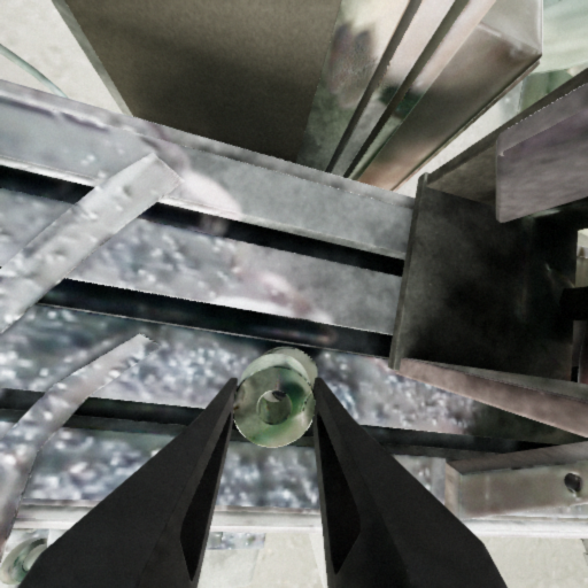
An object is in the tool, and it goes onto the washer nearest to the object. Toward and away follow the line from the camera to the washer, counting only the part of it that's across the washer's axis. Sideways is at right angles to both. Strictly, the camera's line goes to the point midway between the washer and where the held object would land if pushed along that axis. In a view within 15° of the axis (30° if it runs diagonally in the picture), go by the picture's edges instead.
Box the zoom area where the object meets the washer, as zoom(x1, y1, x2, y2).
zoom(190, 320, 350, 480)
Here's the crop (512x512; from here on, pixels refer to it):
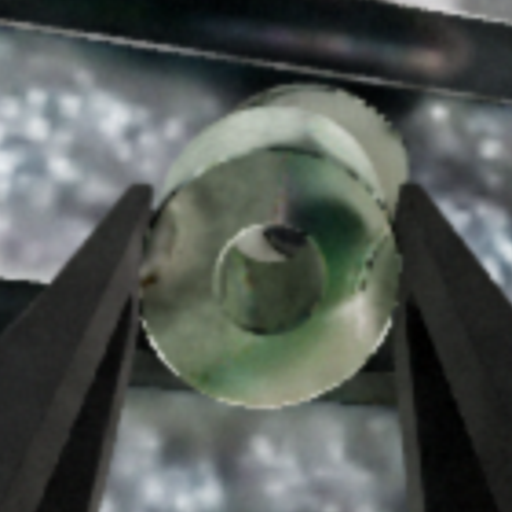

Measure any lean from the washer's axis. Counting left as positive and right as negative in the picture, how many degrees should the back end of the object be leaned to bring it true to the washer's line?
-9°

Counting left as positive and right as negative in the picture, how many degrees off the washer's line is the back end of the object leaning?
9°

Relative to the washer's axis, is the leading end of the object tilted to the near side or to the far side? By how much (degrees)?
Near side, 6°

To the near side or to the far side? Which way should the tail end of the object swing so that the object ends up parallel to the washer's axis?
Near side

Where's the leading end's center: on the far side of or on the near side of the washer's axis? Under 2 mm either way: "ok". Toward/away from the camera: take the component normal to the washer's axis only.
Near side

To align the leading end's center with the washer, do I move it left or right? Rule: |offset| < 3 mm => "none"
Right

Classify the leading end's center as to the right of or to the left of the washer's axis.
Left
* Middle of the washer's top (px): [307, 210]
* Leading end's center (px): [271, 216]
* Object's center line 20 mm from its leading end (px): [270, 277]
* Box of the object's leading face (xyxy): [157, 104, 383, 326]
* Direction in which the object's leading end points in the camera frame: [-0.08, -0.04, 1.00]
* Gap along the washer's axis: 9 mm
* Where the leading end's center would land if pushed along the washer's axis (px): [267, 202]
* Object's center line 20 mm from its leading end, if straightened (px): [284, 256]
